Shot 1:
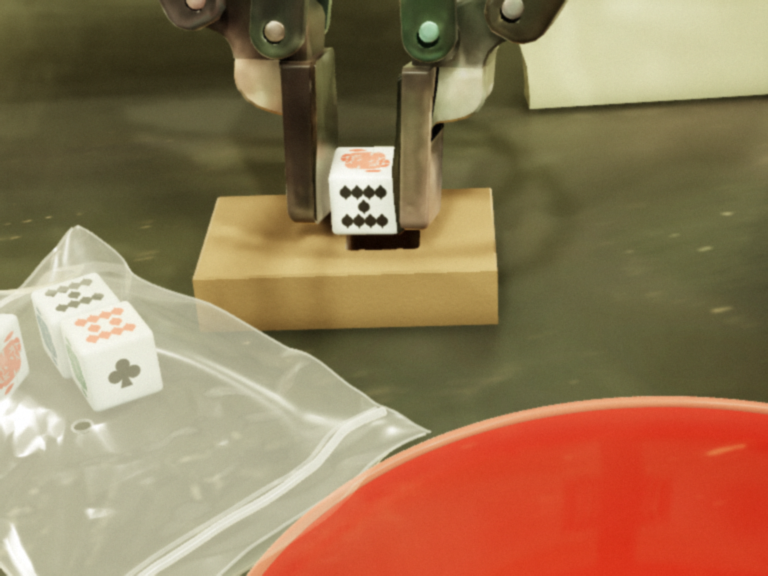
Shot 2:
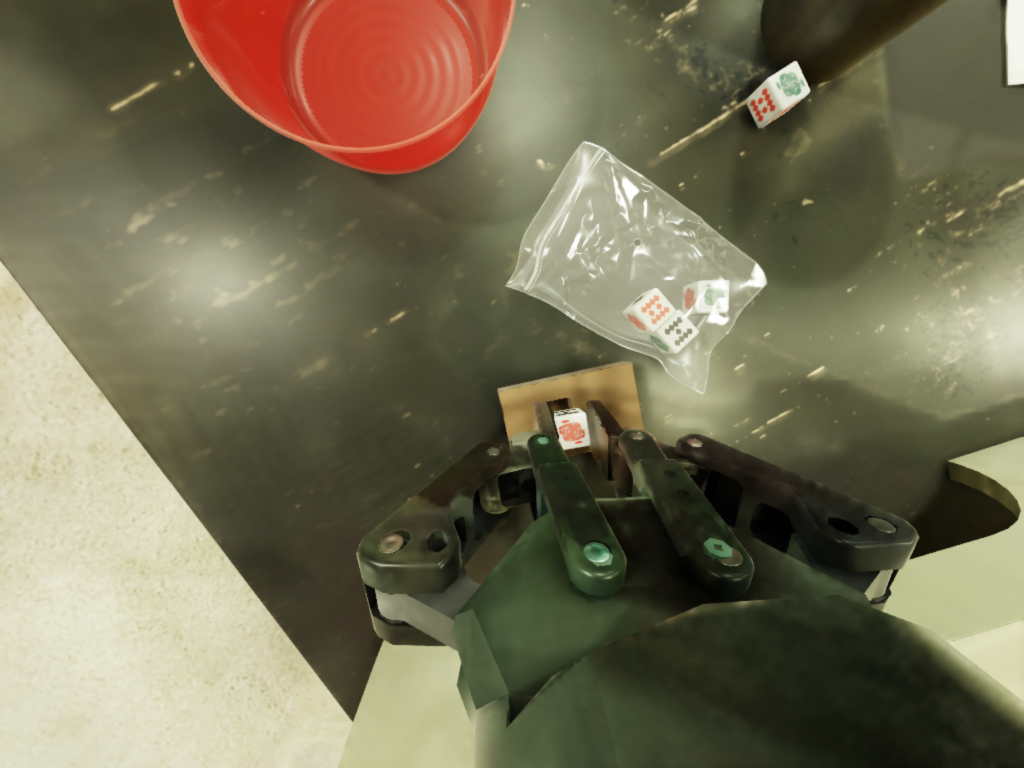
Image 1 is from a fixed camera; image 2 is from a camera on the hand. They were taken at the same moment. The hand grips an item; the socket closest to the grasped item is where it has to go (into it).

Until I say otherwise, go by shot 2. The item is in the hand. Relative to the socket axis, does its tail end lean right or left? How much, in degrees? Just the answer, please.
0 deg
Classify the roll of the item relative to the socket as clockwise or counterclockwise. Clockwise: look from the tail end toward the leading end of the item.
clockwise
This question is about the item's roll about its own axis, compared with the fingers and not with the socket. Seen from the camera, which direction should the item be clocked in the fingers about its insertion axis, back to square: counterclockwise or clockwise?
clockwise
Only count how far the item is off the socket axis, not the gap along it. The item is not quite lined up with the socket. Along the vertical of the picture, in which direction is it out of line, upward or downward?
Downward
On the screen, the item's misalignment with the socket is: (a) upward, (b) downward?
(b) downward
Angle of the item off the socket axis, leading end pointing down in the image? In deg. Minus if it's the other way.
+1
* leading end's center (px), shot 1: [368, 219]
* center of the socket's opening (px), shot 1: [383, 231]
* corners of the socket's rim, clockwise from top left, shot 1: [349, 215], [420, 213], [419, 248], [344, 251]
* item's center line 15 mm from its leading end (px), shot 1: [364, 163]
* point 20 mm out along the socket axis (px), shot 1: [378, 154]
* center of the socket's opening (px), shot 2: [556, 417]
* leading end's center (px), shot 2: [565, 425]
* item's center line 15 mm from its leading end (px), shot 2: [572, 431]
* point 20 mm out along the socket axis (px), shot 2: [564, 426]
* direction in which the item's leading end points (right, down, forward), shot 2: [-0.04, -0.08, 1.00]
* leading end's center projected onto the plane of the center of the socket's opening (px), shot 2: [565, 424]
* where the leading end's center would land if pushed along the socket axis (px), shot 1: [368, 222]
